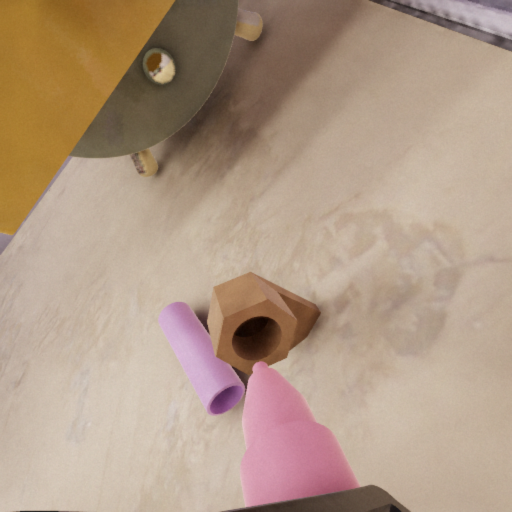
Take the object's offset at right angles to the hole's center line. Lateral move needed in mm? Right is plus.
3 mm
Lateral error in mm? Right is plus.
-3 mm
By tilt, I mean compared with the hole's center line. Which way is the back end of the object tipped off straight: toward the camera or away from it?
The back end is tipped toward the camera.
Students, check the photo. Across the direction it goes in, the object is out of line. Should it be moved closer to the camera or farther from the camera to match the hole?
Farther
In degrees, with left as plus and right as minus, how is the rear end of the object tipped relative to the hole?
+3°
